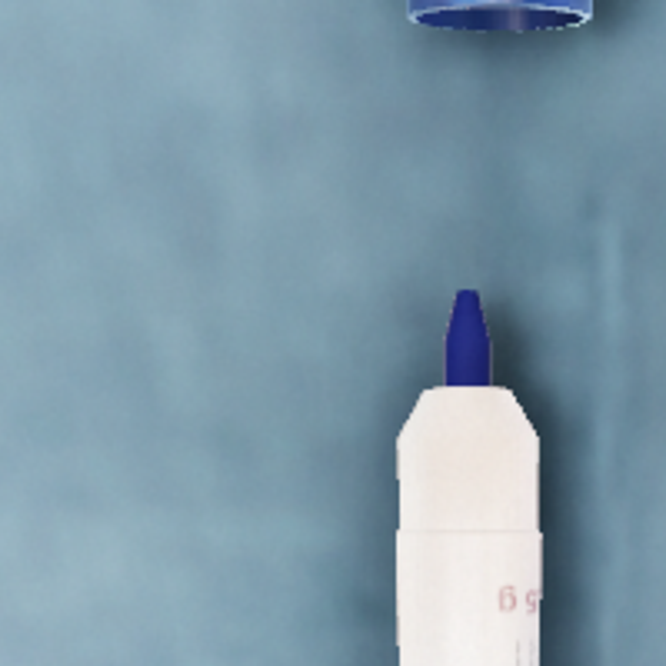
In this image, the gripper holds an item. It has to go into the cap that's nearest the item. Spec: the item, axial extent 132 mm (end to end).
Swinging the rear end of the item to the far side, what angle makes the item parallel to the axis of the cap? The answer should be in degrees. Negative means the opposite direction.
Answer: +10

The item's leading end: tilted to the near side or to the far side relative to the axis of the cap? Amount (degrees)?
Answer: far side, 10 degrees

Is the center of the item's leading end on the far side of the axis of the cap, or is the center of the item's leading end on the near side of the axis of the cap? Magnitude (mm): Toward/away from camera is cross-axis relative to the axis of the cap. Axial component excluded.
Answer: far side, 2 mm

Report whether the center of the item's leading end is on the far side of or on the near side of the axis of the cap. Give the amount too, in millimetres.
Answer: far side, 2 mm

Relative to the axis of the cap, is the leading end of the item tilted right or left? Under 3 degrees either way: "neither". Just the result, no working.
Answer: neither

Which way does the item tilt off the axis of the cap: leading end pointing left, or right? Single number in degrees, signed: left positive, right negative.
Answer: 0

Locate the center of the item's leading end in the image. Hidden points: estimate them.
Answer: (467, 291)

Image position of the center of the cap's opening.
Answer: (499, 19)

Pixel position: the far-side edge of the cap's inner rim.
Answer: (498, 30)

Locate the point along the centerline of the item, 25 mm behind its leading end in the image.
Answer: (468, 585)

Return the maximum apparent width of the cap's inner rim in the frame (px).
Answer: 168 px

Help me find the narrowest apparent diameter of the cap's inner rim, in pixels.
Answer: 24 px

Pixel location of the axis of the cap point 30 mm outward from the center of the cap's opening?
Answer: (495, 427)

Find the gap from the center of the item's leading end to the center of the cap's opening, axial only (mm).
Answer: 19 mm

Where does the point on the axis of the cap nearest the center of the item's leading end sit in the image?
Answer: (497, 292)

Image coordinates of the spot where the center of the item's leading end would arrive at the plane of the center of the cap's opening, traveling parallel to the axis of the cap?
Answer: (466, 22)
